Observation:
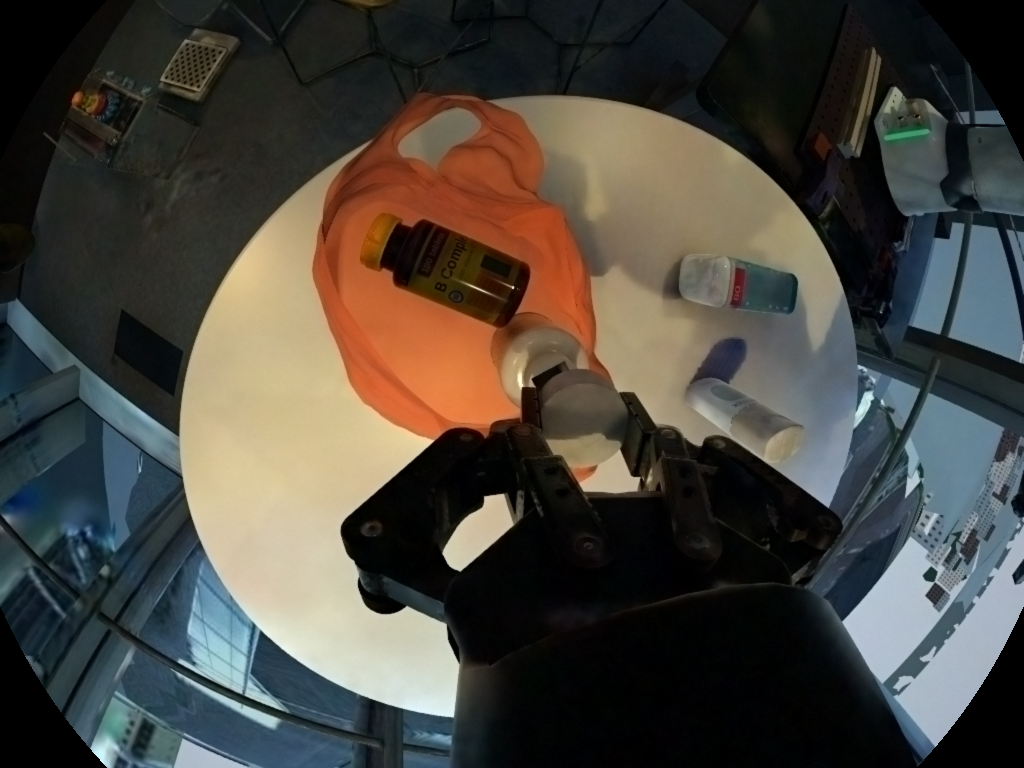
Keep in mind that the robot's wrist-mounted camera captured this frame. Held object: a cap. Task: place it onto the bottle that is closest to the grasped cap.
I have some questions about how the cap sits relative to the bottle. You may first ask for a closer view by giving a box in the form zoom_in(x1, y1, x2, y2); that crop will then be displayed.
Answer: zoom_in(480, 340, 640, 500)
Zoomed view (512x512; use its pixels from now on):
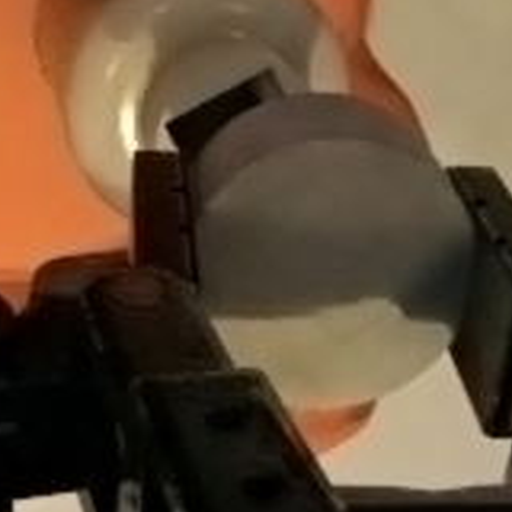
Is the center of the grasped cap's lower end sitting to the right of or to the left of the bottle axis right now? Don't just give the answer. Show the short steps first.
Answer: Leading end at (311, 219), bottle at (242, 145)
Gap along the axis ≈ 43.2 mm
Pushed straight on, it lands at (236, 124)
Its miss has a component of 7.7 px to the left
Scale that way ≈ 5.57 px/mm
Offset = 7.7 / 5.57 = 1.4 mm
Answer: Left
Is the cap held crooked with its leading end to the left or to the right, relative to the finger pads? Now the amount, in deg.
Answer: 0 deg
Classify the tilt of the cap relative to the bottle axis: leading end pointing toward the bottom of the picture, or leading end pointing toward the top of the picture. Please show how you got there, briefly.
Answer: Leading end at (311, 219)
10 mm back along its center line: (321, 252)
If it were straight, that would be at (334, 248)
The difference has a component of 3.7 px toward the bottom of the picture
At about 6.84 px/mm, that's 3.7 / 6.84 = 0.5 mm
Its tail end leans asin(0.5 / 10) = 3° that way, so its leading end points toward the top of the picture
Answer: Up
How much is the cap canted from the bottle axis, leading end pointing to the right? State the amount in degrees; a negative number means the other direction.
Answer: +10
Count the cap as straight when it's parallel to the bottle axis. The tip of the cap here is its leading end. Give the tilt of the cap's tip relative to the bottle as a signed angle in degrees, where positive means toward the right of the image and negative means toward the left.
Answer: +10°
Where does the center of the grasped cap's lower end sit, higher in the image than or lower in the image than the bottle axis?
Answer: Higher
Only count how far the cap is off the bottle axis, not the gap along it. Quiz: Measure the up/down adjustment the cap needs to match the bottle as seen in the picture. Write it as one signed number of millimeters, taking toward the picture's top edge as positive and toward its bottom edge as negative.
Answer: -3.9 mm
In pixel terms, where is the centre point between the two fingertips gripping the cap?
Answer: (309, 220)
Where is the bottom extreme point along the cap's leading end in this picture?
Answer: (302, 336)
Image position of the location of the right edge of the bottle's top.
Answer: (328, 141)
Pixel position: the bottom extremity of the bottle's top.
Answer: (239, 228)
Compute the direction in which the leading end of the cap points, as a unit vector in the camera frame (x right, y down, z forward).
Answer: [0.02, -0.38, 0.93]
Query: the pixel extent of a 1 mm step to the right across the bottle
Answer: 5.5
